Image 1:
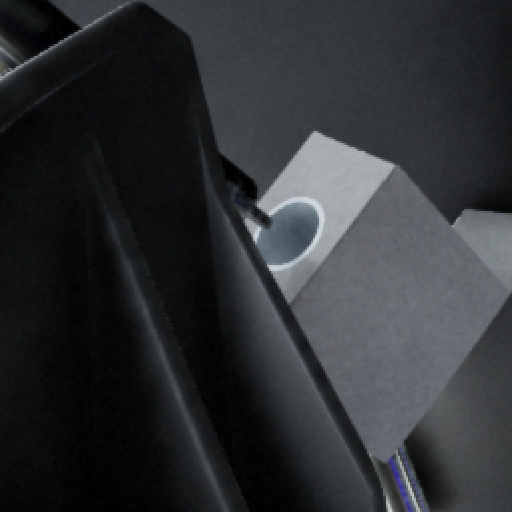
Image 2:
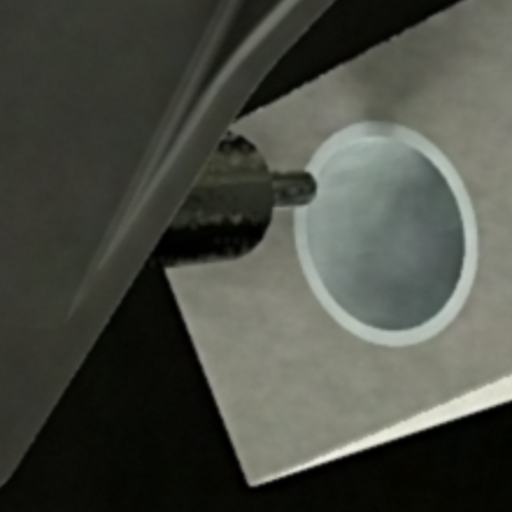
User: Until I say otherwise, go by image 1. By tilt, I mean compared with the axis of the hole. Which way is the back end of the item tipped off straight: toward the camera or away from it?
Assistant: The back end is tipped toward the camera.
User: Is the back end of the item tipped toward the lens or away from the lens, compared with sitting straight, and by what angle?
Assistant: Toward the lens, 4°
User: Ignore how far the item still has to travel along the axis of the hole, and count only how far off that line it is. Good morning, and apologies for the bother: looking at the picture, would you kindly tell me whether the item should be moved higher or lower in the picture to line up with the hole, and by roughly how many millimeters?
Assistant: Higher, by 1.0 mm
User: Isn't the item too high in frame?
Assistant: No
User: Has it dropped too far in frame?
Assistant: Yes
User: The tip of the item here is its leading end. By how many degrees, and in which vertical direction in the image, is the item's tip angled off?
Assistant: 3° up
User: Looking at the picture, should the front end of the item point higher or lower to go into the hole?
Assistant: lower
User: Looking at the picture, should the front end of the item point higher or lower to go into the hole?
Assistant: lower
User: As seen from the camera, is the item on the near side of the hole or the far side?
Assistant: near
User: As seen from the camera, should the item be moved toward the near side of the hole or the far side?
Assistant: far
